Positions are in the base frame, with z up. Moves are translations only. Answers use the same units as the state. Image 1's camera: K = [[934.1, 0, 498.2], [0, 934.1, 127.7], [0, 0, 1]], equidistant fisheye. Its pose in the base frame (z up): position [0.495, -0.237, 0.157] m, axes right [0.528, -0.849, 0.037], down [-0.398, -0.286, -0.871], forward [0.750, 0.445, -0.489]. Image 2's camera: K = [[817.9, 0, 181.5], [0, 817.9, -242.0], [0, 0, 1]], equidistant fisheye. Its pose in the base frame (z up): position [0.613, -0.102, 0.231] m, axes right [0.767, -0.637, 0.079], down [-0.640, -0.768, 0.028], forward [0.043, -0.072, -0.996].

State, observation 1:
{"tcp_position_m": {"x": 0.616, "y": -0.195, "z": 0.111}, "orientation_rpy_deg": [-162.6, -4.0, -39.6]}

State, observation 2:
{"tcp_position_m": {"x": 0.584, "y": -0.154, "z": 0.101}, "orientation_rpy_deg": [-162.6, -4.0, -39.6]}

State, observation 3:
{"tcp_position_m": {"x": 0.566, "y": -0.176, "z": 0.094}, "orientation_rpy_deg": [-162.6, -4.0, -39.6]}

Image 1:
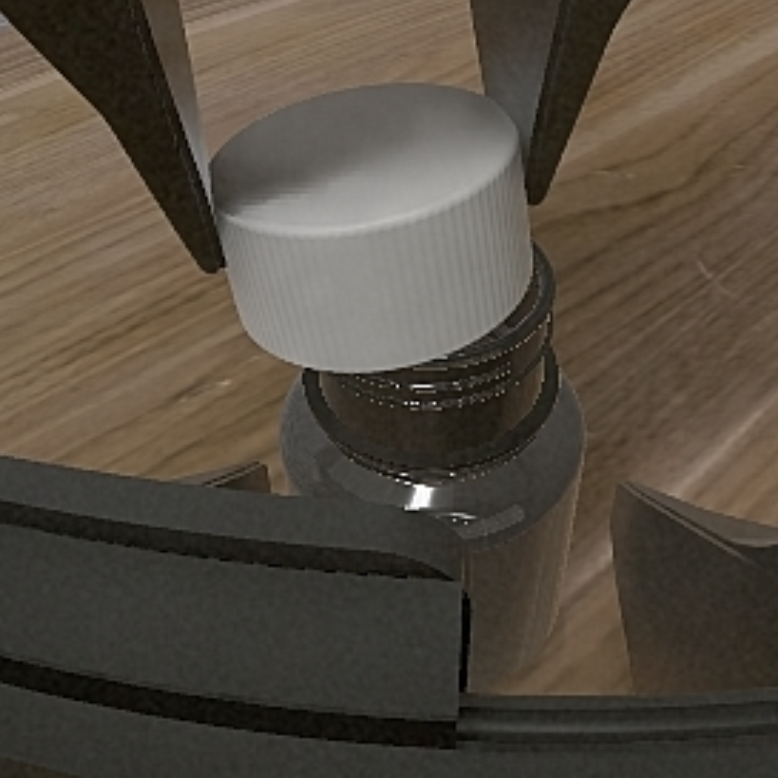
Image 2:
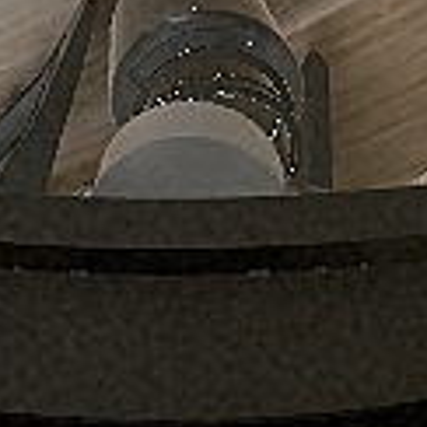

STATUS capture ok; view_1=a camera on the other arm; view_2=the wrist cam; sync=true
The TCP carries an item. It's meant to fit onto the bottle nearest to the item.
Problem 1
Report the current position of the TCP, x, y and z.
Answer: {"x": 0.566, "y": -0.176, "z": 0.094}
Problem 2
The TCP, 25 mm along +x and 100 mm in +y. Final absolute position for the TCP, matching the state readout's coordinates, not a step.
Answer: {"x": 0.591, "y": -0.076, "z": 0.094}
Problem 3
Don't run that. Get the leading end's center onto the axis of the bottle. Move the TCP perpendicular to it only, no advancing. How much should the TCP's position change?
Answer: {"x": 0.008, "y": -0.002, "z": 0.000}
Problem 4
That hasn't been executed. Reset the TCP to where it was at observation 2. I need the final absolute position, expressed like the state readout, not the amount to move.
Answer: {"x": 0.584, "y": -0.154, "z": 0.101}
